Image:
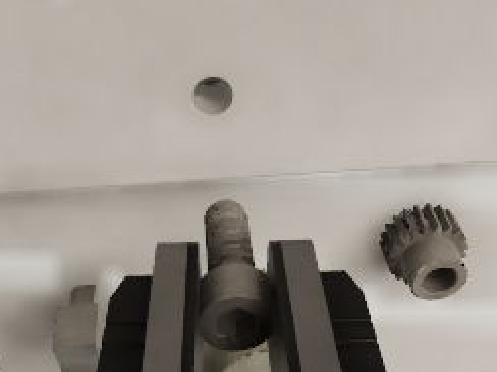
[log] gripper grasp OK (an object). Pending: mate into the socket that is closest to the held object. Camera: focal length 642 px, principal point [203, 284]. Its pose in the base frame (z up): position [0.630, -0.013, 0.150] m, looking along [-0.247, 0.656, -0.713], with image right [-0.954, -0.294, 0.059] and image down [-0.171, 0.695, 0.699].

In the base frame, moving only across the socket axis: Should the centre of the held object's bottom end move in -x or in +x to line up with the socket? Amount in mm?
+x, 2.2 mm
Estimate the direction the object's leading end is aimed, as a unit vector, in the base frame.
[-0.02, 0.01, -1.00]
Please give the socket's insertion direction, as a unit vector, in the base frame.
[0.00, 0.00, -1.00]
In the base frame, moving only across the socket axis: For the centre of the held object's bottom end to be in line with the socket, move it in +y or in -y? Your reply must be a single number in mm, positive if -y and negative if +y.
6.3
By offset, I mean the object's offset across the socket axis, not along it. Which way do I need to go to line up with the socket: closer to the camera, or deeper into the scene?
Closer to the camera.
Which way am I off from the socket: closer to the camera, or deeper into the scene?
Deeper into the scene.
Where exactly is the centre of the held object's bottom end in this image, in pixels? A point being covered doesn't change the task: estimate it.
[225, 217]
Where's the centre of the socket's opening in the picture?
[212, 97]
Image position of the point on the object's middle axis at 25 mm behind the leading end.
[235, 311]
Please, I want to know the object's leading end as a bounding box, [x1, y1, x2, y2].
[204, 199, 247, 234]
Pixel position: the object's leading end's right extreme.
[247, 214]
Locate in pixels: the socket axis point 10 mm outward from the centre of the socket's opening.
[215, 120]
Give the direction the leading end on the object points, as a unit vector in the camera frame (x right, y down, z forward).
[-0.04, -0.69, 0.73]
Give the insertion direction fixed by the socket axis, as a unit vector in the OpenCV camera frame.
[-0.06, -0.70, 0.71]
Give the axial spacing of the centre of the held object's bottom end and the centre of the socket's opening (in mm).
34.5 mm
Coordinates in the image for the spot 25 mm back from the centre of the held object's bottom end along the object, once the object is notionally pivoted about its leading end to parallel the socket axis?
[238, 313]
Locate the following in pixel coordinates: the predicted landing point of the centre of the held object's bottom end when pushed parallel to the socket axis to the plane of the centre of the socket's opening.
[213, 123]
